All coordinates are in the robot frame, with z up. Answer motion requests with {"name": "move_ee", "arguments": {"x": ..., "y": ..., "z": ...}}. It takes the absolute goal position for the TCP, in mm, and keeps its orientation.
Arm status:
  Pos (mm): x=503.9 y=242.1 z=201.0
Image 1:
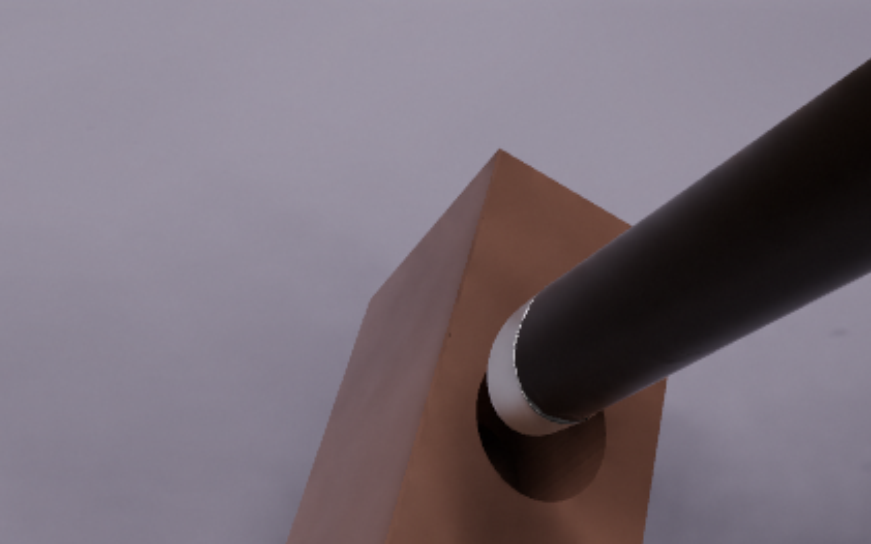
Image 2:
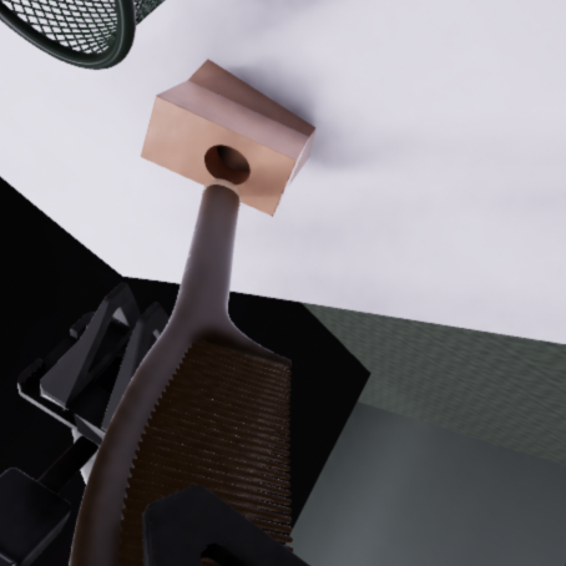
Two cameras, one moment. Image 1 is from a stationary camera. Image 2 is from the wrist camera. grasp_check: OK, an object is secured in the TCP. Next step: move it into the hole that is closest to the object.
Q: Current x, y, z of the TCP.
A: x=503.9 y=242.1 z=201.0

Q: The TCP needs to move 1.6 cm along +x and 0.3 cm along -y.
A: {"name": "move_ee", "arguments": {"x": 519.9, "y": 239.1, "z": 201.0}}
